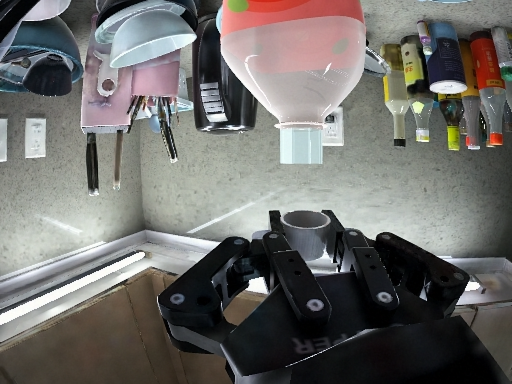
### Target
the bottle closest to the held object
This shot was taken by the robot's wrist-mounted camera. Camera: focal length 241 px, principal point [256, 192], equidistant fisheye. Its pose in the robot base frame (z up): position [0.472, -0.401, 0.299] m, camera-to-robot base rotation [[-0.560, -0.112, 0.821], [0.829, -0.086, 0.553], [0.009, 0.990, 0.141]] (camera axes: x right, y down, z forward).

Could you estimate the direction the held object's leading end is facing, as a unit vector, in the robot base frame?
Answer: [-0.13, -0.08, -0.99]

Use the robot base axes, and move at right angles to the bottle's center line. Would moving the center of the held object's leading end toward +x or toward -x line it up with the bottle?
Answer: +x

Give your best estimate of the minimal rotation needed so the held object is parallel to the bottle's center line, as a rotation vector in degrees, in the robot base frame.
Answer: [5, -7, 0]

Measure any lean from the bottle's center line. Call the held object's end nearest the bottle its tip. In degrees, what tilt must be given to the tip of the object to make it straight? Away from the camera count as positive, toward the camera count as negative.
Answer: +9°

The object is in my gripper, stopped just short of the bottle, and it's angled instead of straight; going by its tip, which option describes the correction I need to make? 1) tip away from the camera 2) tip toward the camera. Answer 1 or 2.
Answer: 1

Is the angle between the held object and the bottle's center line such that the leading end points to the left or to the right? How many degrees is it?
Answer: 2° right

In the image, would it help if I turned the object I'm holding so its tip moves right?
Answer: No
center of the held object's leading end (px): [305, 218]
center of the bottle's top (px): [301, 163]
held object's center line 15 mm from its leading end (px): [303, 239]
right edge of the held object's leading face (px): [330, 219]
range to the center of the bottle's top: 14.8 cm
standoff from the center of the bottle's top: 34.2 mm
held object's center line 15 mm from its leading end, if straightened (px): [304, 240]
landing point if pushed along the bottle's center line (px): [306, 163]
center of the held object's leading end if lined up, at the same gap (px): [300, 217]
